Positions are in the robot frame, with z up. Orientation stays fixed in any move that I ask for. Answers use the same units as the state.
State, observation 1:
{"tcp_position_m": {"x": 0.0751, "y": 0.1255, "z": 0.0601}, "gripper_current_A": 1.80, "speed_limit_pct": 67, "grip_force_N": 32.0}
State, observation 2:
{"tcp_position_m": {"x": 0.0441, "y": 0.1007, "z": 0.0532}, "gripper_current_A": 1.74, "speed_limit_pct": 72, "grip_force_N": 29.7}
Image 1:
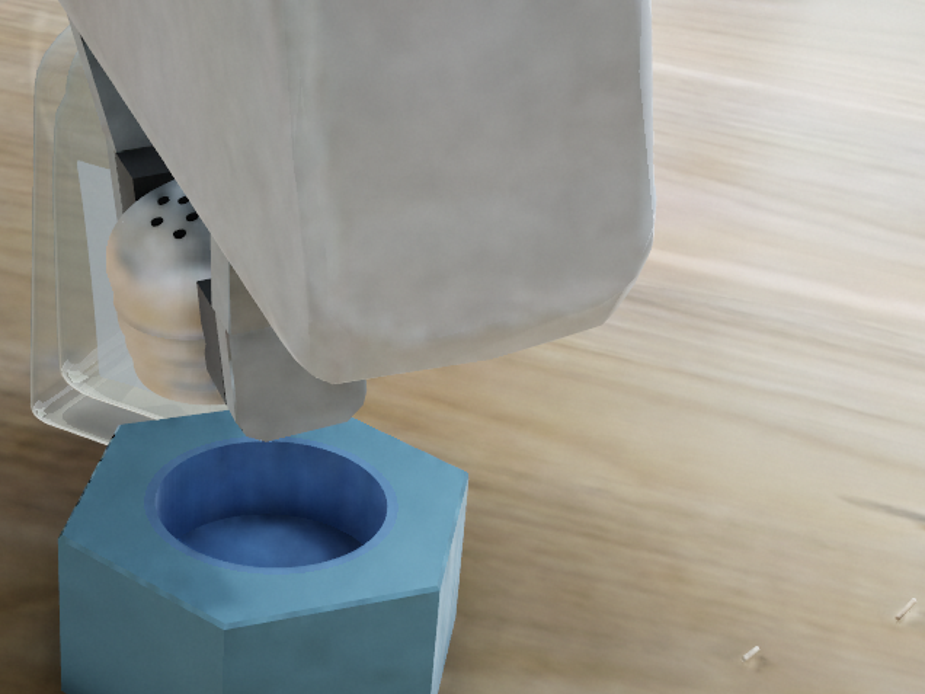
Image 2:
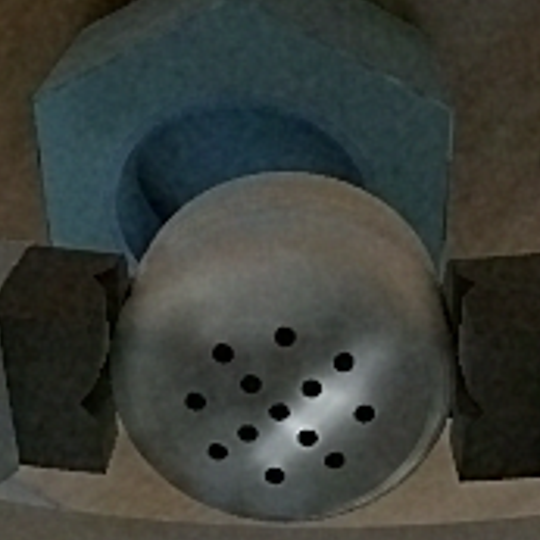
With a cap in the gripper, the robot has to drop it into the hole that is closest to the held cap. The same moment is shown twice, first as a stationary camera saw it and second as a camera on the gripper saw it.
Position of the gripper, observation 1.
{"x": 0.0751, "y": 0.1255, "z": 0.0601}
